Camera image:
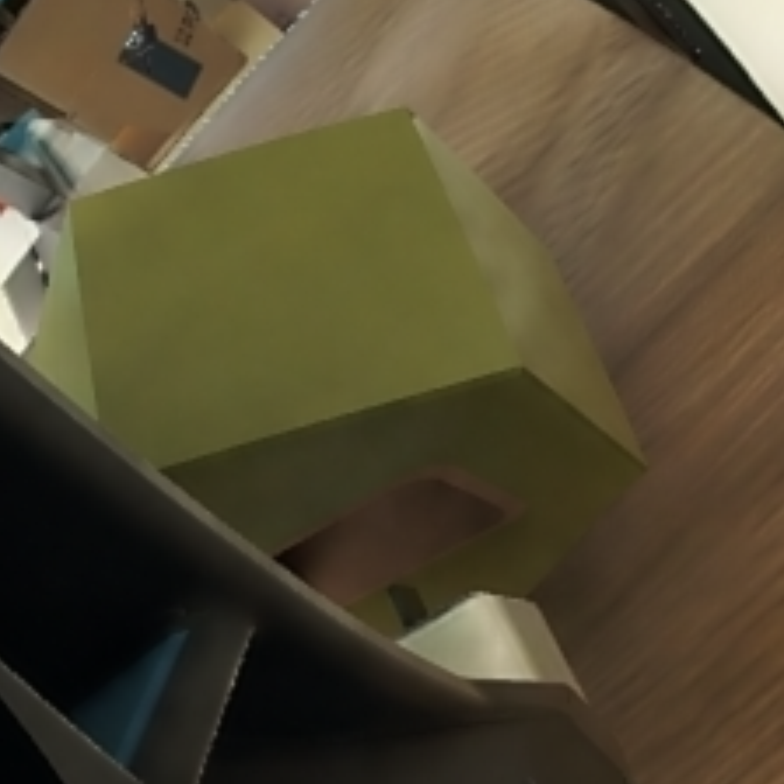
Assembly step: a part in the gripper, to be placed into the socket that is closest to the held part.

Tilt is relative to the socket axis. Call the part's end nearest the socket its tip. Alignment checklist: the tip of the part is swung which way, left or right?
left

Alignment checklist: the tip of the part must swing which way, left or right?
right
